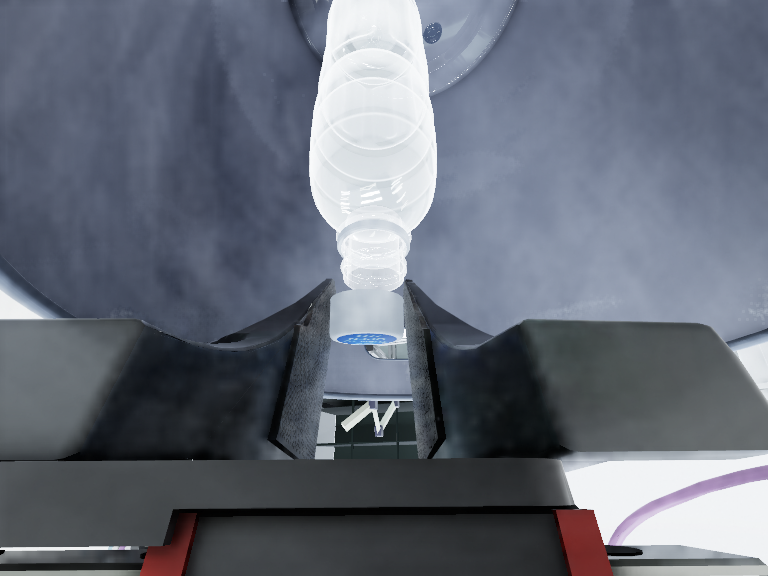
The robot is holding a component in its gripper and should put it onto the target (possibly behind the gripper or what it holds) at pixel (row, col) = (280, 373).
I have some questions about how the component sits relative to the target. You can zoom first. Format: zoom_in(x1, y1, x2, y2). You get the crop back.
zoom_in(320, 240, 430, 350)
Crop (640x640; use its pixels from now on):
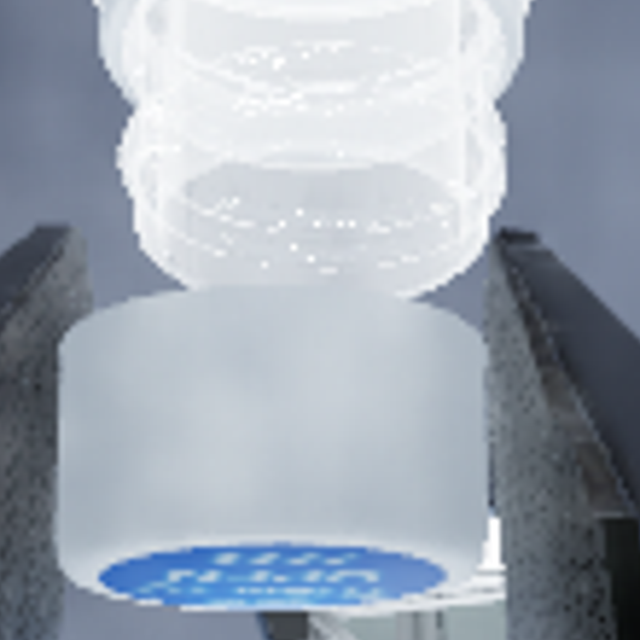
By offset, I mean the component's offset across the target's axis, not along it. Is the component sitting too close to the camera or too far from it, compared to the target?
Too far
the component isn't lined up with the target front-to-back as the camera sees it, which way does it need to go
forward, toward the camera
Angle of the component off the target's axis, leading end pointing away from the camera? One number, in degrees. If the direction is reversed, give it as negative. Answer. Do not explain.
-8
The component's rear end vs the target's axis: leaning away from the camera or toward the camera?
Away
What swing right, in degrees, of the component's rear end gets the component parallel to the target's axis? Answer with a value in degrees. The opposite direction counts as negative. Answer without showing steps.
0
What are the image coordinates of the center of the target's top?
(312, 235)
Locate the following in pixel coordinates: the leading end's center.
(273, 354)
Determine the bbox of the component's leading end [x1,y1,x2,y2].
[59, 282, 485, 413]
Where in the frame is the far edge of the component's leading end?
(275, 413)
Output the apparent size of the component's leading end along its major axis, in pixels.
426 px
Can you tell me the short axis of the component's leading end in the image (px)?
130 px
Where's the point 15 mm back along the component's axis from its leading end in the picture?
(273, 558)
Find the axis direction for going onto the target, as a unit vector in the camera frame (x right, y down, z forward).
[-0.02, -0.88, 0.47]
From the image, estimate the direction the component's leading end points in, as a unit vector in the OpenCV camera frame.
[-0.02, -0.94, 0.34]
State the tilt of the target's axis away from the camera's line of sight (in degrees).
60°
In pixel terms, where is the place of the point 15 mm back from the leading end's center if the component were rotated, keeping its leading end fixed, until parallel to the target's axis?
(273, 549)
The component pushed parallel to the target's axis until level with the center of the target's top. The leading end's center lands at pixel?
(274, 296)
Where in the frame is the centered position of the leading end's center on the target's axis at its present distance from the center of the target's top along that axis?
(313, 296)
